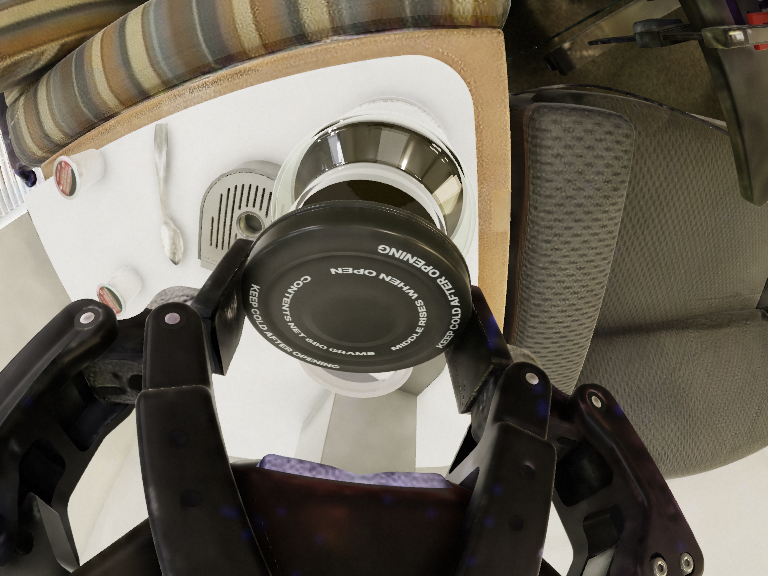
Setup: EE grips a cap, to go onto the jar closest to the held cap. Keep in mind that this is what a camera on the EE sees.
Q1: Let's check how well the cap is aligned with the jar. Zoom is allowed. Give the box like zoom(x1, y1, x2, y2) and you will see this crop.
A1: zoom(210, 100, 550, 440)
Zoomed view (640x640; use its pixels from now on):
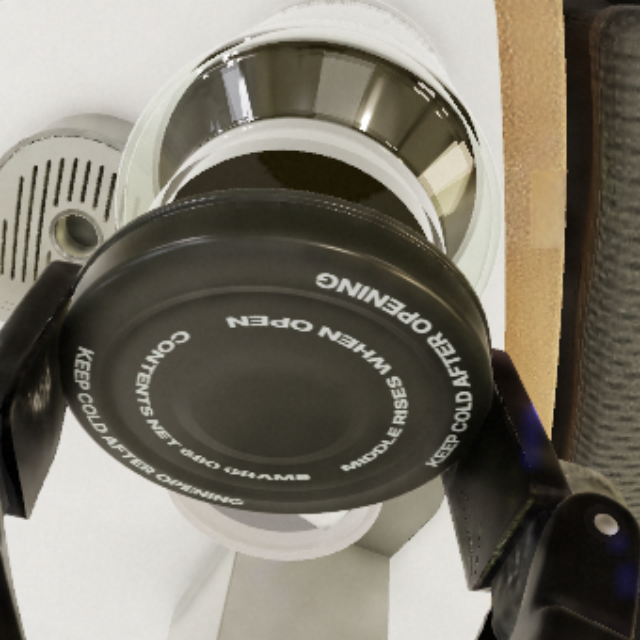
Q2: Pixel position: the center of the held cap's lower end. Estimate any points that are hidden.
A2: (275, 364)
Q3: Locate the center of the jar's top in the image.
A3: (287, 295)
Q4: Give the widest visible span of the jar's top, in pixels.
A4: 319 px
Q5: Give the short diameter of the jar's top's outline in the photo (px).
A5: 278 px
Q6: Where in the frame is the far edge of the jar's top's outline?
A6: (258, 416)
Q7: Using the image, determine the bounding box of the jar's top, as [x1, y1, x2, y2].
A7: [133, 139, 449, 419]
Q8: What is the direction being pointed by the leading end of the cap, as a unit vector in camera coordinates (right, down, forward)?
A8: [0.03, -0.75, 0.66]
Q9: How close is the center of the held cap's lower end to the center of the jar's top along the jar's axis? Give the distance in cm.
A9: 2.1 cm
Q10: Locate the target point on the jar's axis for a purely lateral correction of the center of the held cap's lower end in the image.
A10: (270, 362)
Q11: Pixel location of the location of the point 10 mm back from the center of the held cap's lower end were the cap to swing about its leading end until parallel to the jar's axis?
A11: (266, 404)
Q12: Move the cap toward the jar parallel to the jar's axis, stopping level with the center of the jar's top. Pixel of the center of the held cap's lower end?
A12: (291, 297)
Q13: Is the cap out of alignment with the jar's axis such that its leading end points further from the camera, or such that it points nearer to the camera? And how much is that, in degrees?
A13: Nearer, 13°
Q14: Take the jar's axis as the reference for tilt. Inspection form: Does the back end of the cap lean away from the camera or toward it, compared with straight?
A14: The back end leans 13° away from the camera.
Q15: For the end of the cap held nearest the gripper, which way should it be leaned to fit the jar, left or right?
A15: left
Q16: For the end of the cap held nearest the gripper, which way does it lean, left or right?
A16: right
